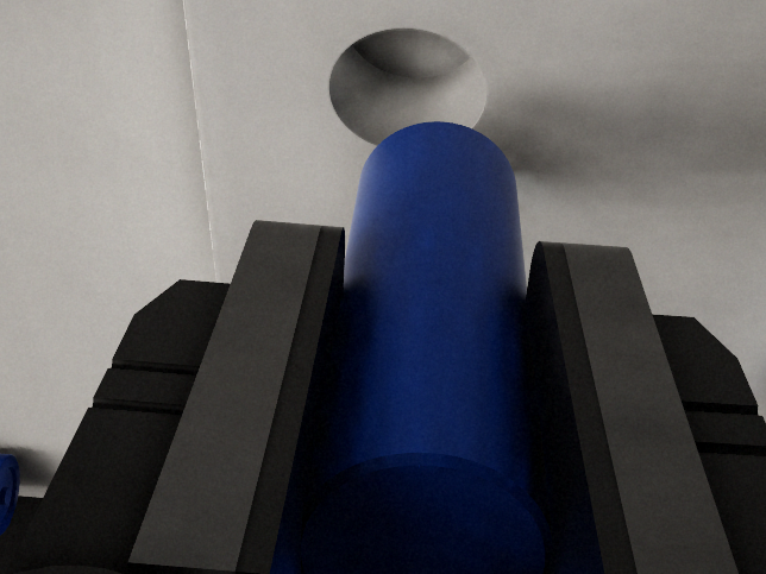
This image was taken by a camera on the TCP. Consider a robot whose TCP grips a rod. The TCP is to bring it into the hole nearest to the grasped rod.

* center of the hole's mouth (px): (407, 94)
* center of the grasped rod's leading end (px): (437, 192)
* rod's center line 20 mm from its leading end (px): (433, 299)
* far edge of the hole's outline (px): (404, 152)
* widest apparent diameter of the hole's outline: 156 px
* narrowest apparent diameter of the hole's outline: 122 px
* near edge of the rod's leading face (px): (443, 119)
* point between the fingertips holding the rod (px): (428, 385)
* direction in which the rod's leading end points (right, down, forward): [0.04, -0.49, 0.87]
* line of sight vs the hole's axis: 39°
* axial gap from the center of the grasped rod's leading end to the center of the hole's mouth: 11.9 mm
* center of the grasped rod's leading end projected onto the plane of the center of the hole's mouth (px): (441, 116)
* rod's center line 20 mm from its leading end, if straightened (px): (428, 348)
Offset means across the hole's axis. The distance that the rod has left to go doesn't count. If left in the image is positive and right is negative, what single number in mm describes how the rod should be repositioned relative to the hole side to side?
+3.9 mm
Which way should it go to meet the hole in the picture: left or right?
Left
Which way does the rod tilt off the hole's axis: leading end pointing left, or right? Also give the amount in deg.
0°
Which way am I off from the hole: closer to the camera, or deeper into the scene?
Deeper into the scene.
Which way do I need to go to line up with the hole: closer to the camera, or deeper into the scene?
Closer to the camera.
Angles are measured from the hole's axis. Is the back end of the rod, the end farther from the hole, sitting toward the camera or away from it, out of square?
Toward the camera
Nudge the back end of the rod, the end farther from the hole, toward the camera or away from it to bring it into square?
Away from it
